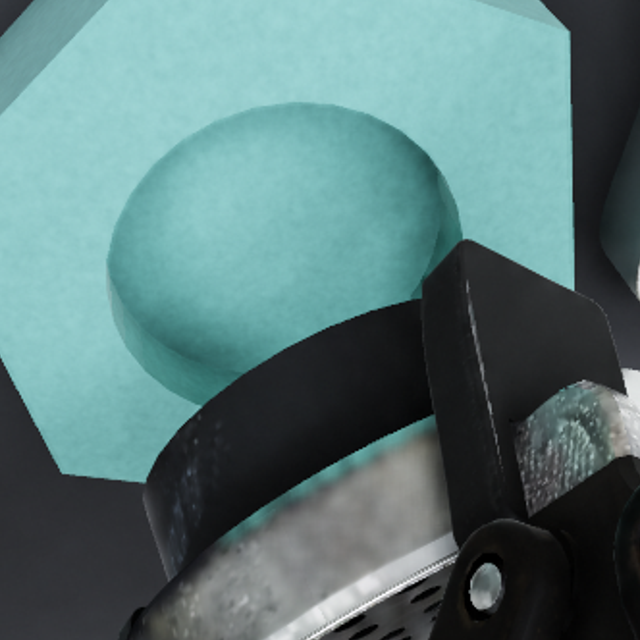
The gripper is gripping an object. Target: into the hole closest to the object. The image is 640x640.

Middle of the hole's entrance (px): (289, 277)
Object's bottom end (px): (333, 426)
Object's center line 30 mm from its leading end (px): (426, 597)
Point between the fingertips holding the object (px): (315, 427)
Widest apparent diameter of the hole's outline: 362 px
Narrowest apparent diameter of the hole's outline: 307 px
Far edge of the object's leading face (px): (339, 496)
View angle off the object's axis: 68°
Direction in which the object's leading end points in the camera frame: [-0.45, -0.83, 0.33]
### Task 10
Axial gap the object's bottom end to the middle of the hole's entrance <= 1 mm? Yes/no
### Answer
No
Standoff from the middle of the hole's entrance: 46.4 mm
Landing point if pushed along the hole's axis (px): (283, 263)
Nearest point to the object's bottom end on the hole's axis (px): (339, 440)
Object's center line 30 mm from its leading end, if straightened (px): (378, 571)
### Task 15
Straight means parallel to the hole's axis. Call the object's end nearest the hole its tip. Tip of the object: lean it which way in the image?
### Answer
Right
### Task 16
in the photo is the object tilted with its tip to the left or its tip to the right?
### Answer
left
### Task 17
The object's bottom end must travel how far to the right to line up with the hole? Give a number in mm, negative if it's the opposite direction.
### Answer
0.3
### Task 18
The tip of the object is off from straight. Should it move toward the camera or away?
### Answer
away
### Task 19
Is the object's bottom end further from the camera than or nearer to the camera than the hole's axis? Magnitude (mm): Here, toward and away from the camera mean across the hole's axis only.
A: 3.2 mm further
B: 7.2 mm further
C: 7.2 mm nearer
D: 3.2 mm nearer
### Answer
D
